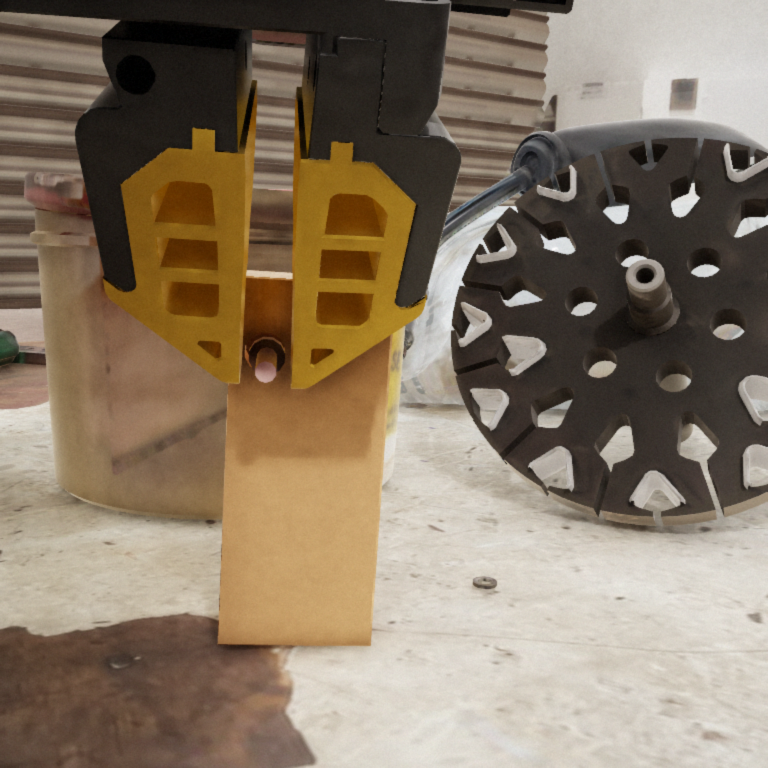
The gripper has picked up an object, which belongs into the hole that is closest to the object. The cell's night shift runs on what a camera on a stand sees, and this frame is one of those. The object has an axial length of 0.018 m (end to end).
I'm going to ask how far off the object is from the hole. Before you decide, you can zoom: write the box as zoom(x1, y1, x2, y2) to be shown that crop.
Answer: zoom(210, 300, 310, 400)
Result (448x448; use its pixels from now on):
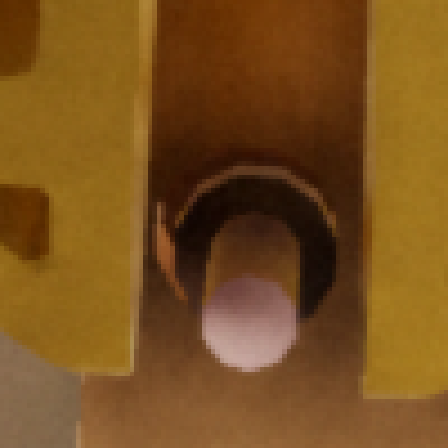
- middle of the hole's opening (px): x=245, y=234
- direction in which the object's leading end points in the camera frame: [-0.12, -0.24, 0.96]
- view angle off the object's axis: 12°
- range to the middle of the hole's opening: 21.1 cm
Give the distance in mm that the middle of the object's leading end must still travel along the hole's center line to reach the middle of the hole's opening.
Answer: Unclear when looking along the axis: roughly 0 to 8 mm. A side view would settle it.
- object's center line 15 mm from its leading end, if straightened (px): x=253, y=289
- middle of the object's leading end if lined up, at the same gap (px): x=245, y=242
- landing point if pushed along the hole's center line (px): x=256, y=236
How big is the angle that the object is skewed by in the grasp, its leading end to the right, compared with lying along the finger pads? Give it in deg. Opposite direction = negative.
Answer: -1
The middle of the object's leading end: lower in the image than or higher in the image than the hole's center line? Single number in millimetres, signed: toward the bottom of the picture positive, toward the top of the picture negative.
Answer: 0.1
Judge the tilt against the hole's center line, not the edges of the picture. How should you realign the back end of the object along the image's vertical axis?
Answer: Tilt it up
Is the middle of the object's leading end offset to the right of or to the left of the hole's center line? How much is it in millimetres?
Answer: right, 0.5 mm
